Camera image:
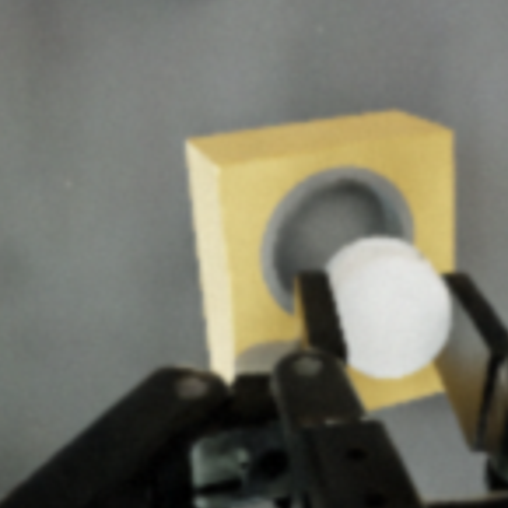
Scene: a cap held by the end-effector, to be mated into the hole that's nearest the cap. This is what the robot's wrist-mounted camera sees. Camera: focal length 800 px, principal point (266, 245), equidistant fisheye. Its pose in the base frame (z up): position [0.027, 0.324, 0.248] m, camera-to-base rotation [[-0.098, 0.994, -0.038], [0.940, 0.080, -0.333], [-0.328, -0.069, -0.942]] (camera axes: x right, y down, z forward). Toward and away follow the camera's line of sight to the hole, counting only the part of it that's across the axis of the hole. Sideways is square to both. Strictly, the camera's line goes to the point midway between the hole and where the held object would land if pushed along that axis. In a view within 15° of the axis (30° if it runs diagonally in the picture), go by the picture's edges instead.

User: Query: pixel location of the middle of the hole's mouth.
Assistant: (340, 248)
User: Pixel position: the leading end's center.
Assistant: (377, 298)
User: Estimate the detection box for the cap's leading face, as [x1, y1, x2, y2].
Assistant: [314, 236, 438, 357]
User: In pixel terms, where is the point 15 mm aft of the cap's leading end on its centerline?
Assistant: (391, 318)
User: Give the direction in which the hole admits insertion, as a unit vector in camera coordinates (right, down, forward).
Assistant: [-0.30, -0.31, 0.90]
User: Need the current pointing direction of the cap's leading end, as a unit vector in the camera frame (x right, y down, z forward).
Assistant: [-0.05, -0.20, 0.98]
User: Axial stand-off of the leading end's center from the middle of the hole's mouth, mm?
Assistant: 14.4 mm
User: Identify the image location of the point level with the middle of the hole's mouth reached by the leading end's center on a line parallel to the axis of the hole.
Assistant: (351, 275)
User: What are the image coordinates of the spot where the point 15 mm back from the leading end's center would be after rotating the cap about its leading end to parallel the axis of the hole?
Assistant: (408, 325)
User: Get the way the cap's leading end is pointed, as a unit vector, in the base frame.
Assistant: [-0.23, -0.39, -0.89]
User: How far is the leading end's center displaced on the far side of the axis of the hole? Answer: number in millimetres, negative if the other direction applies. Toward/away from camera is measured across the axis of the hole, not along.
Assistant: 6.9
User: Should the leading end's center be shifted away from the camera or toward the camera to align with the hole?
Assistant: toward
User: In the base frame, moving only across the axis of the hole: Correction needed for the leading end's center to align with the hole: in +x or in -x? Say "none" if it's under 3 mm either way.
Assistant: -x
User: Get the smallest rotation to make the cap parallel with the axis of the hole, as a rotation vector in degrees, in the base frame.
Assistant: [-15, 6, 1]
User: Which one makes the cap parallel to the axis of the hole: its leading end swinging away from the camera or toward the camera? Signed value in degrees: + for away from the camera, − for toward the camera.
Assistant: -16
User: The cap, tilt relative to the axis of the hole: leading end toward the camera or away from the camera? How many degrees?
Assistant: away, 16 degrees
